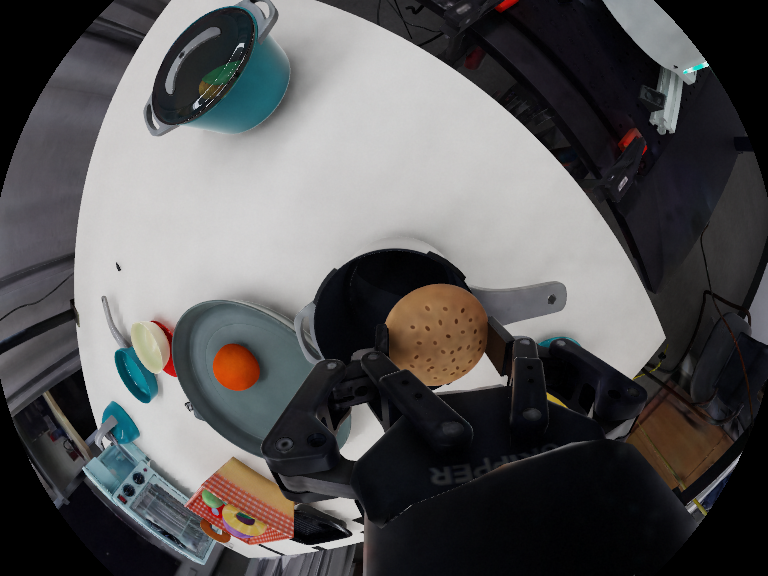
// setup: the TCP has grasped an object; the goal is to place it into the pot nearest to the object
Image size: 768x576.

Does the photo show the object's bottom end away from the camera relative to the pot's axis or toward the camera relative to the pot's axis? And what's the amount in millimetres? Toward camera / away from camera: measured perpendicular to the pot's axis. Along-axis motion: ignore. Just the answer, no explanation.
toward, 2 mm

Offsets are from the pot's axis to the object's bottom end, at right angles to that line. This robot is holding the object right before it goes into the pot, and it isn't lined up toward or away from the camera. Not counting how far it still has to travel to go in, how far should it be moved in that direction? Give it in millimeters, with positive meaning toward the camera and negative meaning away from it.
-2 mm

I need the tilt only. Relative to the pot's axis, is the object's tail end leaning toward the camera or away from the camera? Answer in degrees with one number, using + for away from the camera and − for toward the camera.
-0.1

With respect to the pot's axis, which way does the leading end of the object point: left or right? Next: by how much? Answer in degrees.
left, 3.8°

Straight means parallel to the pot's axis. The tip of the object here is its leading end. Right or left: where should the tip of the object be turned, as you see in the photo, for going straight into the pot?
right

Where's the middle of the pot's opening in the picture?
(395, 332)

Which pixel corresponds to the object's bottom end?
(435, 334)

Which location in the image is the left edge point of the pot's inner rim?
(317, 334)

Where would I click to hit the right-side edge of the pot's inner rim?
(477, 329)

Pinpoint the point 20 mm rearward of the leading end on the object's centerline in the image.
(441, 351)

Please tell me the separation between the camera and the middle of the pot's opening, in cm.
18.2 cm

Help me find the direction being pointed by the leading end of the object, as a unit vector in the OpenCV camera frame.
[0.02, -0.30, 0.95]

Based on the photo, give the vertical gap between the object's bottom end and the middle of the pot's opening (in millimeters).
10 mm

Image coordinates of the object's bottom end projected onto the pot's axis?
(394, 339)

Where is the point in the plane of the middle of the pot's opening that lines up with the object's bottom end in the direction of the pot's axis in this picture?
(434, 328)
